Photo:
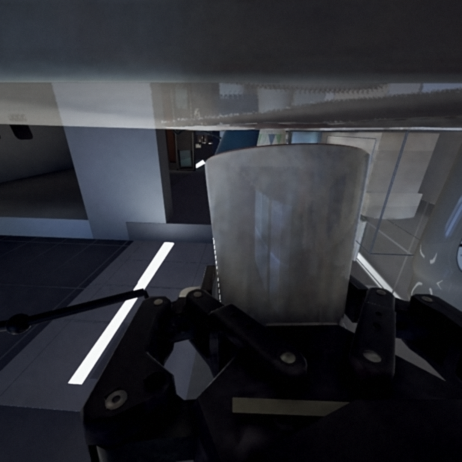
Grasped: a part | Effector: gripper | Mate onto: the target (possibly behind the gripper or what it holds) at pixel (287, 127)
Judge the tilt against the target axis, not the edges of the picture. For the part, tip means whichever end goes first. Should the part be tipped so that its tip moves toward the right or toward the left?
Its tip should move toward the right.
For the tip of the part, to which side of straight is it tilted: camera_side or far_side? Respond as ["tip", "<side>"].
["tip", "far_side"]
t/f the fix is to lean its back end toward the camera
false
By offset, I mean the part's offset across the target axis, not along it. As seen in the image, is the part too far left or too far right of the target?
Too far left
